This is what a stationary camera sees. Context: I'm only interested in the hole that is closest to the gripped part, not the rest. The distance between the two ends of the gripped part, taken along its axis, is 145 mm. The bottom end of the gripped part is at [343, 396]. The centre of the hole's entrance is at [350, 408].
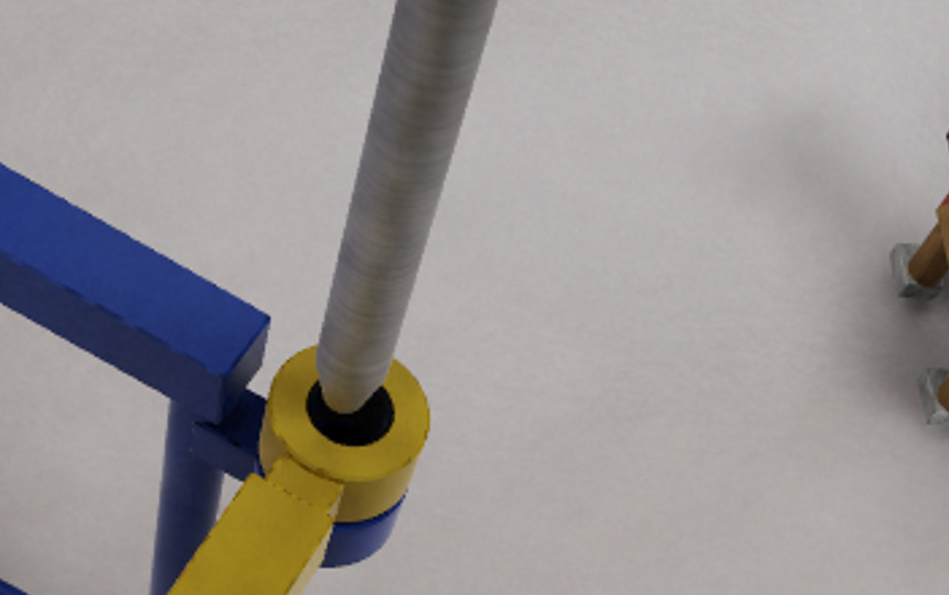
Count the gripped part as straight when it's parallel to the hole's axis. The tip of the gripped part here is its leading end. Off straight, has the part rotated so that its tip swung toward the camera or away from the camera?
Toward the camera
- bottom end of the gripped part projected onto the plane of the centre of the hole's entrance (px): [337, 418]
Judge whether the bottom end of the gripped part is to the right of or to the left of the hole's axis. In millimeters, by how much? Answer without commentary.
left, 1 mm
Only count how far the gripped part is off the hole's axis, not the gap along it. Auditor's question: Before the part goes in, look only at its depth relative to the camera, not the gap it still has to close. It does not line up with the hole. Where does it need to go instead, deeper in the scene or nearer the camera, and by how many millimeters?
Deeper in the scene, 1 mm
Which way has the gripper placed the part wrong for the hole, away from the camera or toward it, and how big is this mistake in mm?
Toward the camera, 1 mm.
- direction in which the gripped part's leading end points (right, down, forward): [-0.28, 0.44, 0.85]
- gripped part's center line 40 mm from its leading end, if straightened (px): [434, 60]
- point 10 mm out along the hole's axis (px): [368, 343]
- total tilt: 2 degrees
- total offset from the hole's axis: 2 mm
